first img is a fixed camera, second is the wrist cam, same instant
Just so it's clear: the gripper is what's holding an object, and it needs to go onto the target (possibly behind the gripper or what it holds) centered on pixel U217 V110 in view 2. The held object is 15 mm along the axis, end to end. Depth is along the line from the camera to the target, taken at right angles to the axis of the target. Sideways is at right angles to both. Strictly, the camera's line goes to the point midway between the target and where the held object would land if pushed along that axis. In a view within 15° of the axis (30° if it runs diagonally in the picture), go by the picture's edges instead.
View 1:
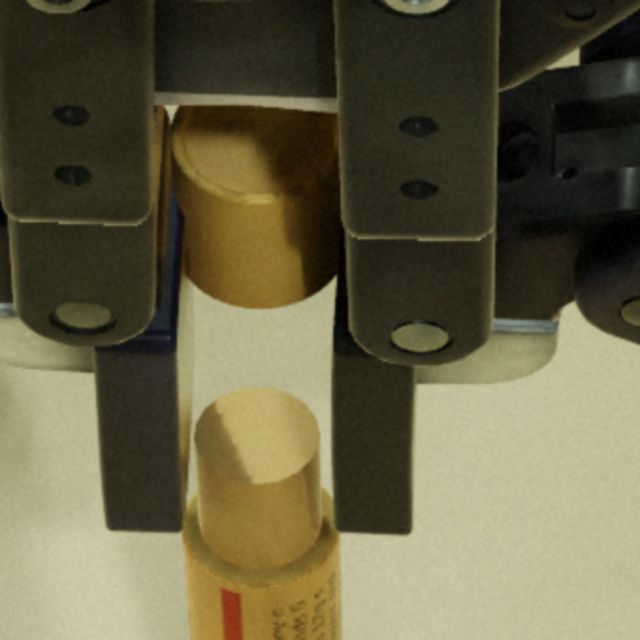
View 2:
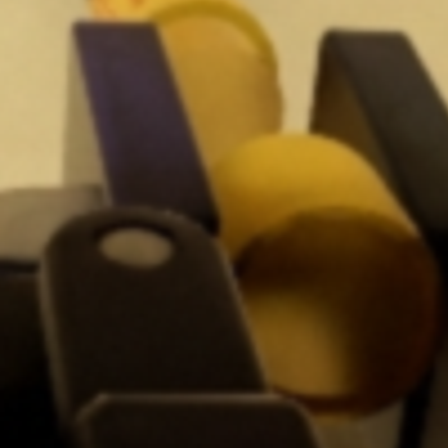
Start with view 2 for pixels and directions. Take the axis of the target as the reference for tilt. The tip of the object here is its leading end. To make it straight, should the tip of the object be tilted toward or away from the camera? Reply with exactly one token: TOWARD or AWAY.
AWAY
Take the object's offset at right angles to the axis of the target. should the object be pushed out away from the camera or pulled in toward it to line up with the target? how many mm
pulled in toward the camera, 2.1 mm
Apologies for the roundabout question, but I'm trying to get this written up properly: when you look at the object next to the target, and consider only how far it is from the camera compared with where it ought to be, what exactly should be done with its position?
Move it closer to the camera
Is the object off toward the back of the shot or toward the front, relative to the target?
Toward the back
